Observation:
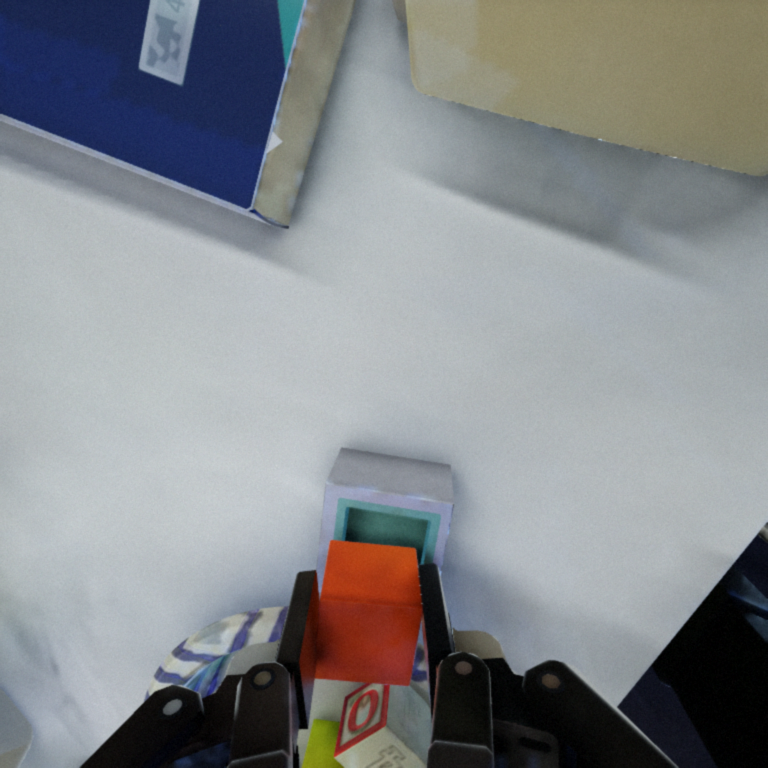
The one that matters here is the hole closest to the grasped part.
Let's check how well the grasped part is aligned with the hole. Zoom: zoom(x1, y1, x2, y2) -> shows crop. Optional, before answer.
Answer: zoom(300, 470, 500, 670)
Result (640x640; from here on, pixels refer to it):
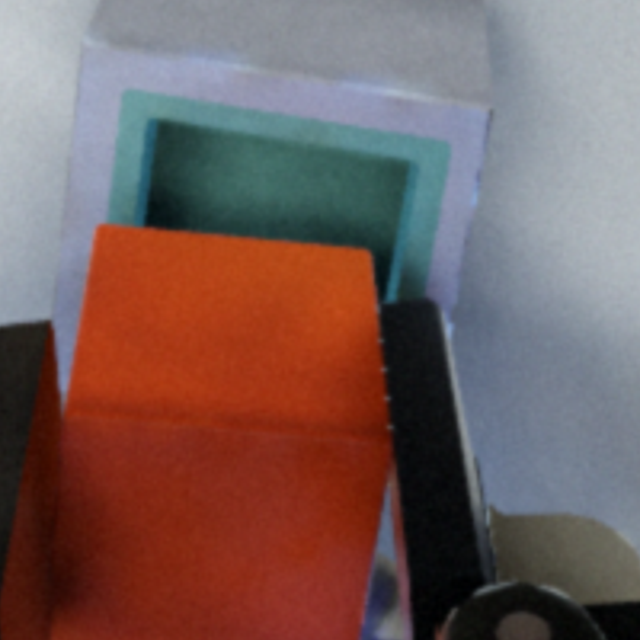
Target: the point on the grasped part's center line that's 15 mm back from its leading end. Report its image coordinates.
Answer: [216, 445]
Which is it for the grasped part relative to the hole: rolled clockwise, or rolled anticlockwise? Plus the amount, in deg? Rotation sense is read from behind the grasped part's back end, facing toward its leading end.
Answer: Anticlockwise, 1 deg
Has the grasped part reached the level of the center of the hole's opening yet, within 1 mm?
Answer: No
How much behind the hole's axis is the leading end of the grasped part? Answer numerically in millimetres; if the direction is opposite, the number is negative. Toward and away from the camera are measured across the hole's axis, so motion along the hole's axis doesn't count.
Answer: 7
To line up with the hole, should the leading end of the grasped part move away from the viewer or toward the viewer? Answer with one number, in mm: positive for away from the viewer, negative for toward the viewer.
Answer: -7
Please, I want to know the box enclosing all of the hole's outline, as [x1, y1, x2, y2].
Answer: [118, 116, 420, 391]
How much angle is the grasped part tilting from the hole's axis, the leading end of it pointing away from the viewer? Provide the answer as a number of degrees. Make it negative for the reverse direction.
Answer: -1
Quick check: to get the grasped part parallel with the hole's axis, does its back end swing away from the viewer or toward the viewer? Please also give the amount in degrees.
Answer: Toward, 1 deg
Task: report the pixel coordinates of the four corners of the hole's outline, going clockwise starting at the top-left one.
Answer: [147, 116], [420, 161], [379, 391], [118, 346]
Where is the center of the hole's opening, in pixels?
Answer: [265, 256]
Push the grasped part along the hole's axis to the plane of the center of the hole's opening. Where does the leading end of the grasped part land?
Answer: [227, 304]
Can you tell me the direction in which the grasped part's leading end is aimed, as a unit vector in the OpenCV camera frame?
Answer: [-0.01, -0.28, 0.96]
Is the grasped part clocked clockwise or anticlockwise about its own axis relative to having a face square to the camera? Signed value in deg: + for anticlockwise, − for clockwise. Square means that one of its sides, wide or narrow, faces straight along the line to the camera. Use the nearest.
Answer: -5
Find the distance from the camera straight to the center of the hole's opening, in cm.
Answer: 18.8 cm
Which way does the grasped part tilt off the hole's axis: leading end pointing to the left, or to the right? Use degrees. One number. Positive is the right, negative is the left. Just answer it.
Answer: -6
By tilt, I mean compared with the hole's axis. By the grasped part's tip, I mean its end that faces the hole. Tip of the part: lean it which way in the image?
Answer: Right
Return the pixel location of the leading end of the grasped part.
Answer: [219, 347]
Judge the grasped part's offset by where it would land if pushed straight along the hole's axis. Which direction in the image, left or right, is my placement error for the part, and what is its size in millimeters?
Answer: Left, 3 mm
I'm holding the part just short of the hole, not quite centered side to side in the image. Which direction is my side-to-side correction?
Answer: Rightward.
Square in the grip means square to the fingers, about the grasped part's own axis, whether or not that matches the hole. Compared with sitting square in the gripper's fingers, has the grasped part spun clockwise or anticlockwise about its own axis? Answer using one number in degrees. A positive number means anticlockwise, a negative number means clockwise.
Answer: -10
